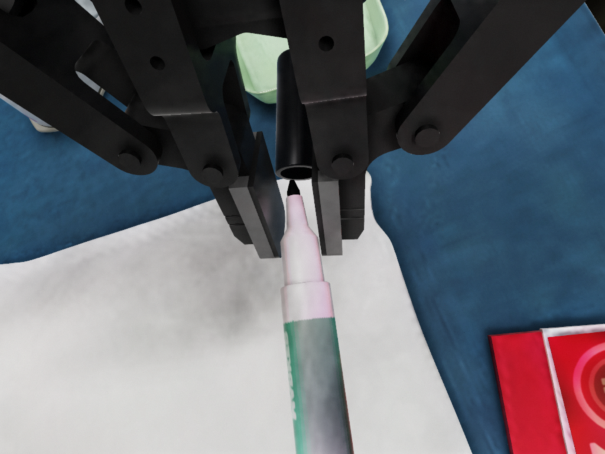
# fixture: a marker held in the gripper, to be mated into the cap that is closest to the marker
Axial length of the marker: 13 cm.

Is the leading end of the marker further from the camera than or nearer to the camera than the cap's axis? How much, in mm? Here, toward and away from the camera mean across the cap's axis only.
6 mm nearer
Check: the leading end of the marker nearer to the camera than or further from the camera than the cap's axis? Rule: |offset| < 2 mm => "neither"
nearer
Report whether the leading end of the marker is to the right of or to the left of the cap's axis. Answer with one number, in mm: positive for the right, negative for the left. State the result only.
-2
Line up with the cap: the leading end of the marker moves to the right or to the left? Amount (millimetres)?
2 mm right
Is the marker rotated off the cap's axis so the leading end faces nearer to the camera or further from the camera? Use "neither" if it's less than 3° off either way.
further
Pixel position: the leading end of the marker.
(292, 180)
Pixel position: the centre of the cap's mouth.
(298, 173)
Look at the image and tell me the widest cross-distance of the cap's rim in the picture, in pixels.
36
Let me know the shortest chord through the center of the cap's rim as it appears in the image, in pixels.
12
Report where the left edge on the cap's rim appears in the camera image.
(280, 173)
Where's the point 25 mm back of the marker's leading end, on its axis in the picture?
(301, 256)
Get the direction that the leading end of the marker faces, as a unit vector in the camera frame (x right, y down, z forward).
[-0.12, -0.94, 0.31]
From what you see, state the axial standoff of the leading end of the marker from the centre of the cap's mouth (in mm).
4
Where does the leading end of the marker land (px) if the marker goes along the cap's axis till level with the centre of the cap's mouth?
(291, 167)
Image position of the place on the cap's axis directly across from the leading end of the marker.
(298, 186)
